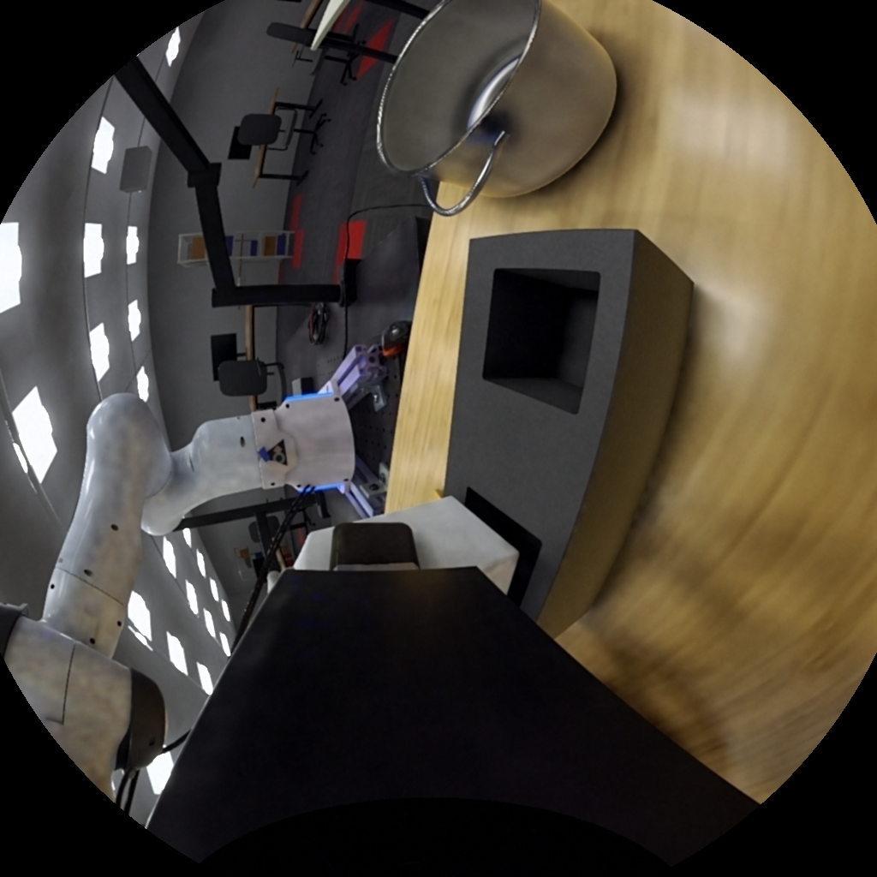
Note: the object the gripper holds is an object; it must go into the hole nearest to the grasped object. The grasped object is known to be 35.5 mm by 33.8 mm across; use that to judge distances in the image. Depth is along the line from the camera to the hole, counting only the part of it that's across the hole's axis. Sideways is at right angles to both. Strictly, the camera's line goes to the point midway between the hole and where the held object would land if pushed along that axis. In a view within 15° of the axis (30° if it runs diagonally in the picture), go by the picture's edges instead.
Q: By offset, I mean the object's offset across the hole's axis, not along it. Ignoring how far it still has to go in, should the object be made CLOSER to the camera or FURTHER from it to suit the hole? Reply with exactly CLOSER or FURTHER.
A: CLOSER

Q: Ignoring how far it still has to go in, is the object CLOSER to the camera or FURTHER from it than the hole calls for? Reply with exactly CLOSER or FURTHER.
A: FURTHER

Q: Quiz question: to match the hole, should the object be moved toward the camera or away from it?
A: Toward it
